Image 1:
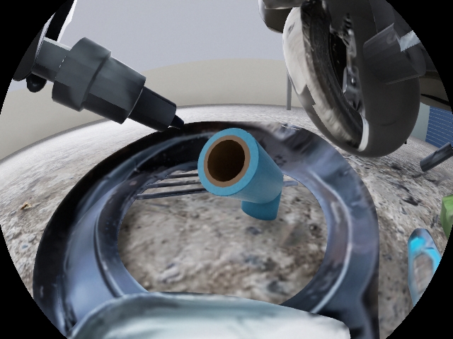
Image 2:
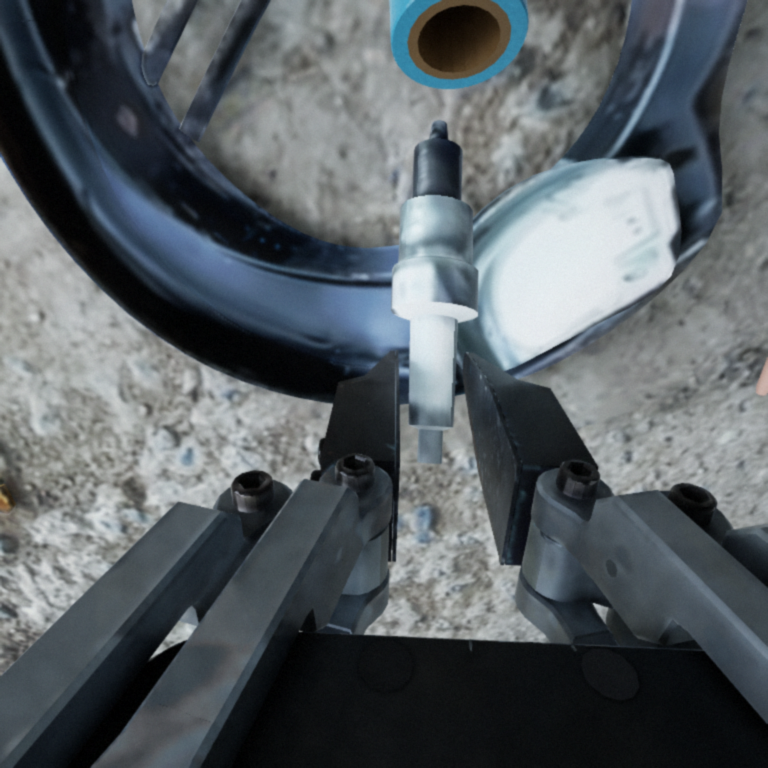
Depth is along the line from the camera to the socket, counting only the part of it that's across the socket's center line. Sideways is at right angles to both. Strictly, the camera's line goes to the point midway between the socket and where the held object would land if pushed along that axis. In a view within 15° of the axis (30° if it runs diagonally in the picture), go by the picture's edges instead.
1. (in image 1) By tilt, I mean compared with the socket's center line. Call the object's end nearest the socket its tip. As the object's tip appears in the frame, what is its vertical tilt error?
Tip tilted up
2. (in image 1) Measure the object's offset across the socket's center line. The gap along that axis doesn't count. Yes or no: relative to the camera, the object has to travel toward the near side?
Yes
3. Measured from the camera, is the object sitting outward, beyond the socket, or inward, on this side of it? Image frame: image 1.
Outward
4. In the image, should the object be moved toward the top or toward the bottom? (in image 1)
Bottom
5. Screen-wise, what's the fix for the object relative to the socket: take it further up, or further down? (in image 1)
Take it further down on the screen.
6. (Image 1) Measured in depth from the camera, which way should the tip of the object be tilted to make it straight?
Away from the camera
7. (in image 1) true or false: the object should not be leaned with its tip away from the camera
false
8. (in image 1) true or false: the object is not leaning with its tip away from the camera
true
